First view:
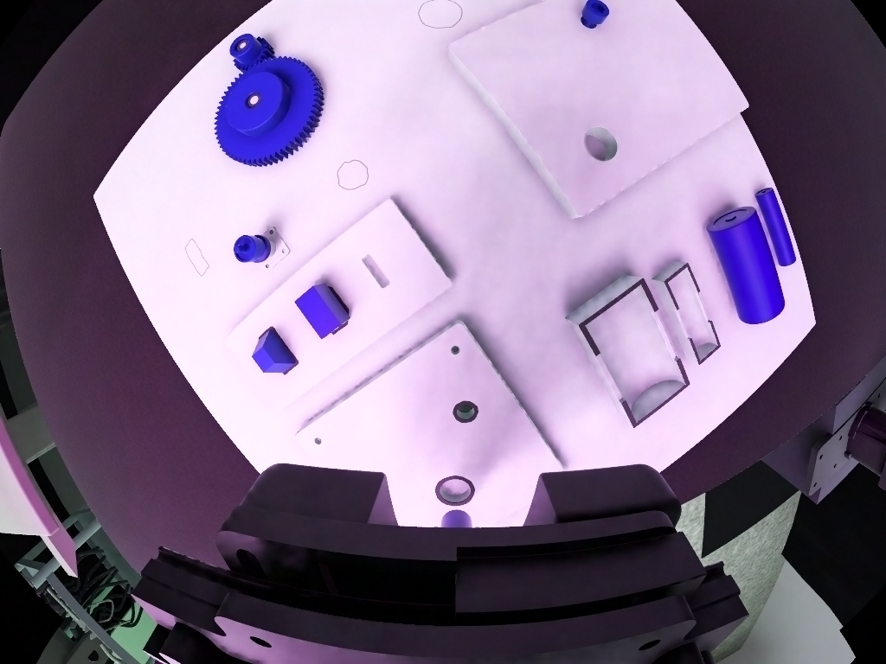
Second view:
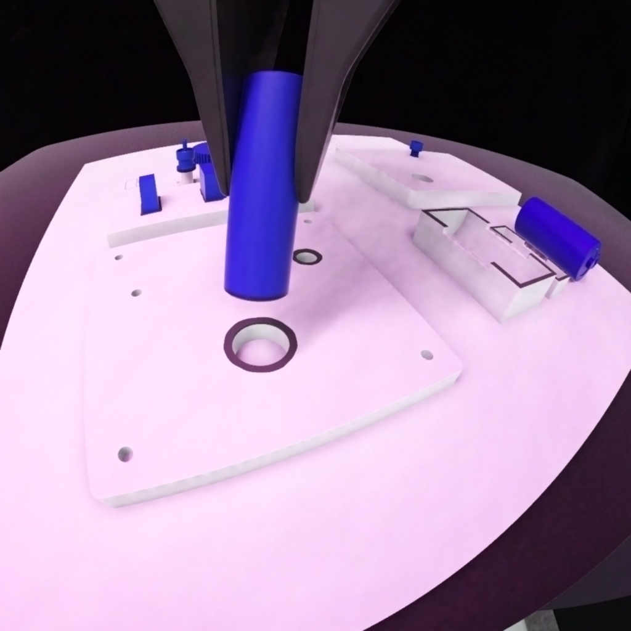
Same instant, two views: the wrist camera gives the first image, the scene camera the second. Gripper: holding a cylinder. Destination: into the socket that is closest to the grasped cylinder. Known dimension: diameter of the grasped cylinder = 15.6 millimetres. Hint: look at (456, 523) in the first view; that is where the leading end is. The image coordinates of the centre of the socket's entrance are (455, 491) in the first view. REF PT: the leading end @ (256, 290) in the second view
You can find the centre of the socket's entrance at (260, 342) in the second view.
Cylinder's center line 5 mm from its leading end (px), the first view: (456, 526)
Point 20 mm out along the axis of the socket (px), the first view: (455, 514)
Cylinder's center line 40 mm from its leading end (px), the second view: (274, 118)
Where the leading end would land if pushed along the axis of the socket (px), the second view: (258, 352)
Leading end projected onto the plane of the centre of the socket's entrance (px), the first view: (456, 496)

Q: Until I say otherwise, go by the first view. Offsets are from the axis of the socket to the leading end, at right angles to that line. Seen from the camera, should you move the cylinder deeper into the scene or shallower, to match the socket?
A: Shallower

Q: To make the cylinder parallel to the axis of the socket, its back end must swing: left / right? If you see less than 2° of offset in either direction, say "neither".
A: neither

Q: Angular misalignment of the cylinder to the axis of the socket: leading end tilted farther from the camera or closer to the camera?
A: Farther

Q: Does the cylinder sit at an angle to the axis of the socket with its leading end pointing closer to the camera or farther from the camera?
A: Farther

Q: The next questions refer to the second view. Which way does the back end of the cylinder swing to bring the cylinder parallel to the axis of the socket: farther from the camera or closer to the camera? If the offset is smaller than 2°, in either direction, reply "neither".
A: Closer

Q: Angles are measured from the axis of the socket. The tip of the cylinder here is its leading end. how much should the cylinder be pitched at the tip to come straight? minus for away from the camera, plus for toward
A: -19.6°
